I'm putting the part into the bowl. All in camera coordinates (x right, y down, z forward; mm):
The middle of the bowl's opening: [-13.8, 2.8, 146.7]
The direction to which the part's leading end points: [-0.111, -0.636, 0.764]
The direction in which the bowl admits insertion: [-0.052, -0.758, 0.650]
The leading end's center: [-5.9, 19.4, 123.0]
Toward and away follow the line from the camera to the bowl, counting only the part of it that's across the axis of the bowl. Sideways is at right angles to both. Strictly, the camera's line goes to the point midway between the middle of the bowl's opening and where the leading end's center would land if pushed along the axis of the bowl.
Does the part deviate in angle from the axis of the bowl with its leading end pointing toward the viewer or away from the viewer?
away

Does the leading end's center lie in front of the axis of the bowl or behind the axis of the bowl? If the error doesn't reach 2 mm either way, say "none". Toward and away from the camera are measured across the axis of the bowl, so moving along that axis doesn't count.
in front

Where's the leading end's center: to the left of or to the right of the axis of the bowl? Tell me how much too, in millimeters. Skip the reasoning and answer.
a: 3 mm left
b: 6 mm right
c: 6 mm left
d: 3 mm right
b

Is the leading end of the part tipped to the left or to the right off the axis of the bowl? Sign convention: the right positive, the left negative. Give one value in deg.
-3
